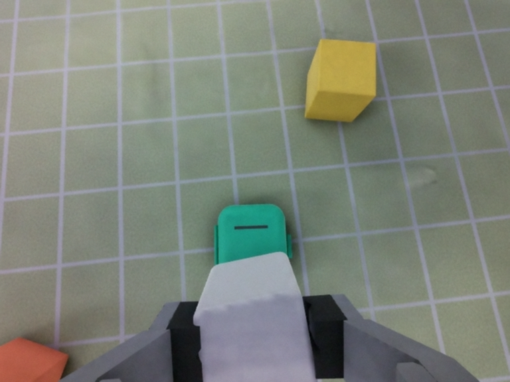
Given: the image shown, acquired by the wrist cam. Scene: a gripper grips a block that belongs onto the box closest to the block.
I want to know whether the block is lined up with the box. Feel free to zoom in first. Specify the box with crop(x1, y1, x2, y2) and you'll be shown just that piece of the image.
crop(120, 112, 390, 382)
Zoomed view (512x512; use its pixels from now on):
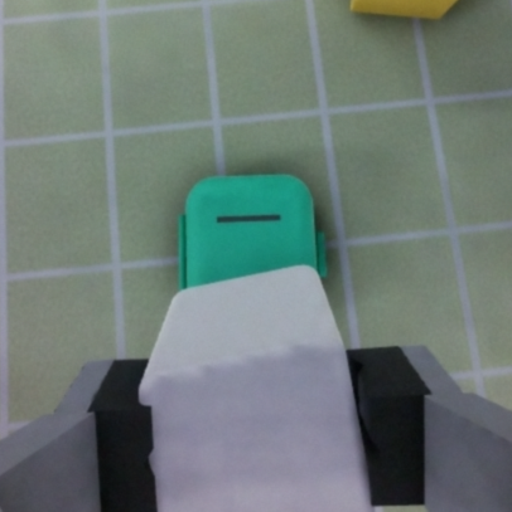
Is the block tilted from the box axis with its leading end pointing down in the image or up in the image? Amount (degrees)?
up, 11 degrees
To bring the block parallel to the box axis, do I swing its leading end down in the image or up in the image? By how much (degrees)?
down, 11 degrees
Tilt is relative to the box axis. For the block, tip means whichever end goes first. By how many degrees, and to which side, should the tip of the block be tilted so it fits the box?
2° to the right
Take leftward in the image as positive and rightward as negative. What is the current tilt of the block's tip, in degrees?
2°
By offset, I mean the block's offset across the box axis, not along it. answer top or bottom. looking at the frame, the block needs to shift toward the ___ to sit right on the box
top
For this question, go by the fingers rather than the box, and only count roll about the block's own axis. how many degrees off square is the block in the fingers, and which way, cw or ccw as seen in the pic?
9° ccw
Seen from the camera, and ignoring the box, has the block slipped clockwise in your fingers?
No
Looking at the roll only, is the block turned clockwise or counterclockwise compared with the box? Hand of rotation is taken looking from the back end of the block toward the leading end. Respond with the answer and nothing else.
counterclockwise
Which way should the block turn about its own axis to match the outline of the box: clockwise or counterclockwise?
clockwise
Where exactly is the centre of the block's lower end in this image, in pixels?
(255, 346)
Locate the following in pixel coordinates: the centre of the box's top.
(250, 260)
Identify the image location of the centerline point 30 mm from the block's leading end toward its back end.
(262, 438)
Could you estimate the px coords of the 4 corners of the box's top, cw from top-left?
(190, 186), (304, 181), (314, 339), (192, 344)
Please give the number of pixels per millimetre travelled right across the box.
3.3
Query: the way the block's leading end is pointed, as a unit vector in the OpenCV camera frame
[-0.04, -0.03, 1.00]
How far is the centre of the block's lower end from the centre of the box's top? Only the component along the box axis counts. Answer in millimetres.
Can't tell exactly from nearly end-on: probably 26 to 40 mm. A look from the side would help.
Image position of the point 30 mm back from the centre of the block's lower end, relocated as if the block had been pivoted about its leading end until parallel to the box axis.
(255, 399)
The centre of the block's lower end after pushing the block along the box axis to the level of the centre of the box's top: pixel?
(255, 316)
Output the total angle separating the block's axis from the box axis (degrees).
11 degrees
